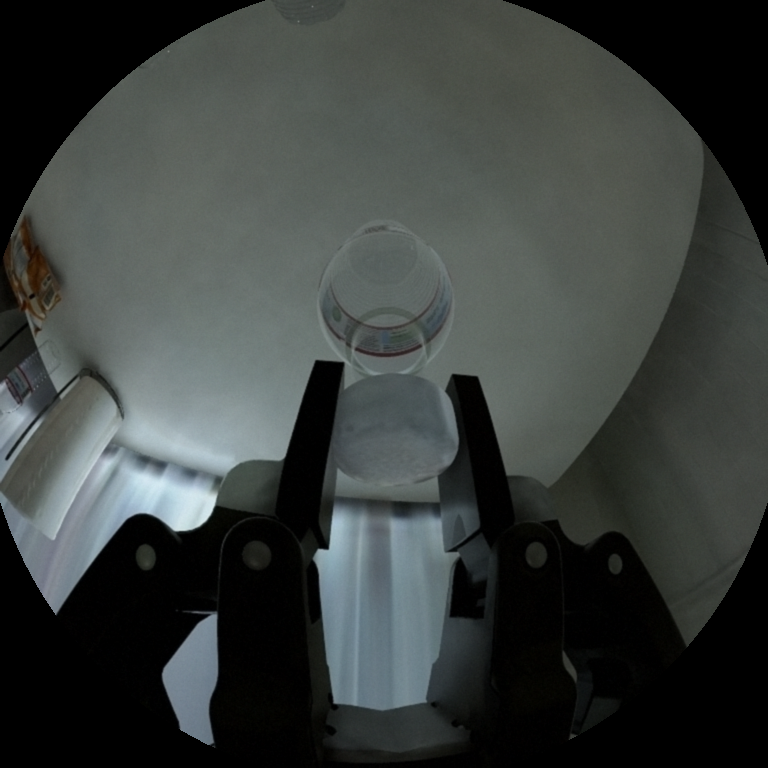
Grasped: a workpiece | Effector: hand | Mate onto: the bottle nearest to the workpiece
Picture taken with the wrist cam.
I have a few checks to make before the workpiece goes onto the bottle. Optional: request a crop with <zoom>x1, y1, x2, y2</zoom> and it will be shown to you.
<zoom>270, 240, 510, 480</zoom>
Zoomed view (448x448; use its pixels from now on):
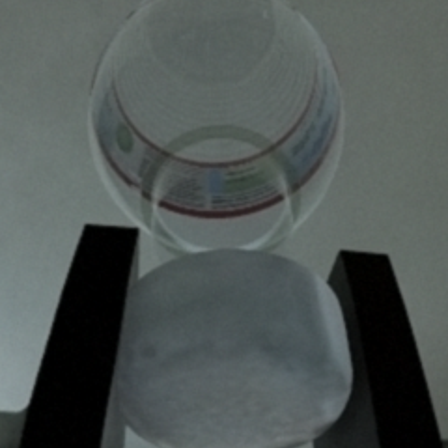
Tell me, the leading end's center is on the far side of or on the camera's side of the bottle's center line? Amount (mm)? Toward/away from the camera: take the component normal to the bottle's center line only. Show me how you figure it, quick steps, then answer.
Leading end at x=229, y=332, bottle at x=222, y=234
Gap along the axis ≈ 20.2 mm
Pushed straight on, it lands at x=225, y=243
Its miss has a component of 8.7 px away from the camera
Scale that way ≈ 5.36 px/mm
Offset = 8.7 / 5.36 = 1.6 mm
Final answer: 1.6 mm to the far side
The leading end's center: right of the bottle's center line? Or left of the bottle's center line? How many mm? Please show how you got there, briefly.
Leading end at x=229, y=332, bottle at x=222, y=234
Gap along the axis ≈ 20.2 mm
Pushed straight on, it lands at x=225, y=243
Its miss has a component of 2.0 px right
Scale that way ≈ 6.42 px/mm
Offset = 2.0 / 6.42 = 0.3 mm
Final answer: 0.3 mm right
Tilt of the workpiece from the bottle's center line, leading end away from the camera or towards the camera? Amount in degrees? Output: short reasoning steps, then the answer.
If it were straight, the workpiece would be seen about 44° from end-on
It's seen about 49° from end-on
Its back end leans 49 - 44 = 5° away from the camera, so its leading end points towards the camera
Final answer: 5 deg towards
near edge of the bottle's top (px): x=219, y=168
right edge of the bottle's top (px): x=294, y=231
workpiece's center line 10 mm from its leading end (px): x=231, y=398
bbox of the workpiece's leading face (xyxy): [117, 245, 341, 395]
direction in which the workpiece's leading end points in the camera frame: [0.00, -0.67, 0.74]
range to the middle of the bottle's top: 8.0 cm
